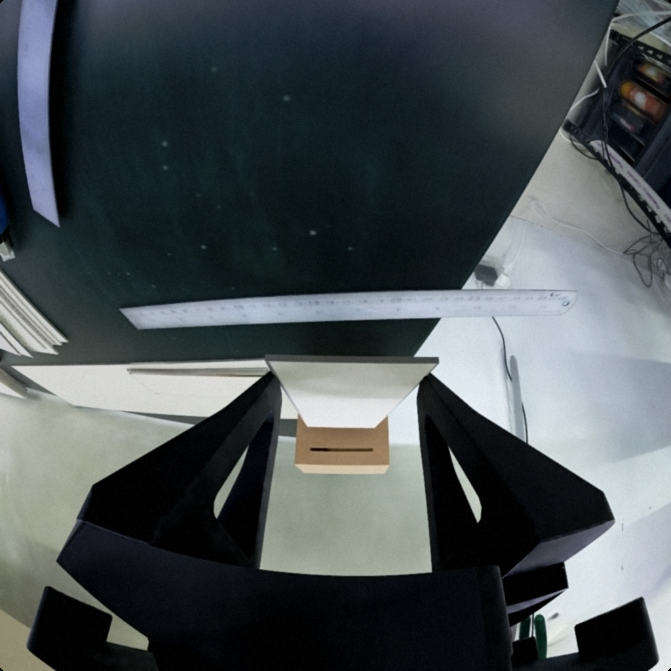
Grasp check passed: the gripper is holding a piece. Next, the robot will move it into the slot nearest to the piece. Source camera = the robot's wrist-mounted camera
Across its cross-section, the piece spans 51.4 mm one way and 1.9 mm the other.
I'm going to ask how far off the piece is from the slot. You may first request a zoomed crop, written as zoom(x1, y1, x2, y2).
zoom(190, 220, 460, 490)
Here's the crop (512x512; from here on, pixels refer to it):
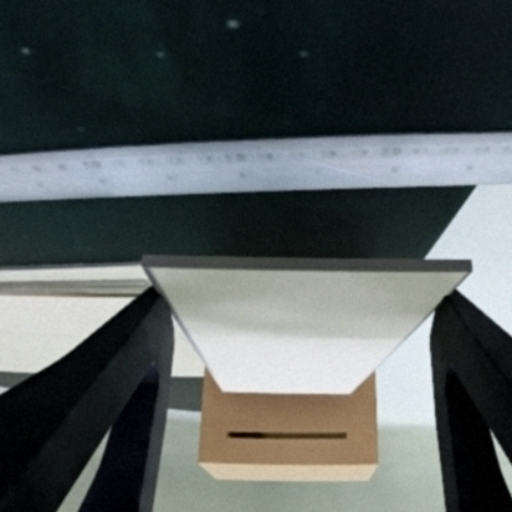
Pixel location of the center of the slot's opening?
[286, 435]
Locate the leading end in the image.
[286, 391]
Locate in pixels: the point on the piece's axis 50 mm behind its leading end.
[289, 373]
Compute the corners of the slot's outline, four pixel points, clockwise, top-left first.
[226, 431], [346, 432], [346, 438], [226, 437]
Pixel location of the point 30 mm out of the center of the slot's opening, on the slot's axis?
[282, 420]
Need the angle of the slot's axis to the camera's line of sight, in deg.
12.1°
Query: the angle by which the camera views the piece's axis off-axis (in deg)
6.9°
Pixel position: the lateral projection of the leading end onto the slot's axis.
[283, 423]
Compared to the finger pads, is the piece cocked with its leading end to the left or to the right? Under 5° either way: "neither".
neither
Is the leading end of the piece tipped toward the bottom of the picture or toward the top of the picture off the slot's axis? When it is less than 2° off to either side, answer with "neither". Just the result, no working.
Up
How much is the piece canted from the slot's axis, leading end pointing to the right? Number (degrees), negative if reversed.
-3.8
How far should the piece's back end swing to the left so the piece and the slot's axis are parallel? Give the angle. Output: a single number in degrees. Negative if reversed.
3.8
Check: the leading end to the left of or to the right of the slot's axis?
Right
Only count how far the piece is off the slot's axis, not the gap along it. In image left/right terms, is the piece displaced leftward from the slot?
No
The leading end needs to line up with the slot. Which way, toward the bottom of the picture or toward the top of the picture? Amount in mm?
Down, 13 mm
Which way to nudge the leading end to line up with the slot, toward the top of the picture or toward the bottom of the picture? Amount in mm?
Down, 13 mm
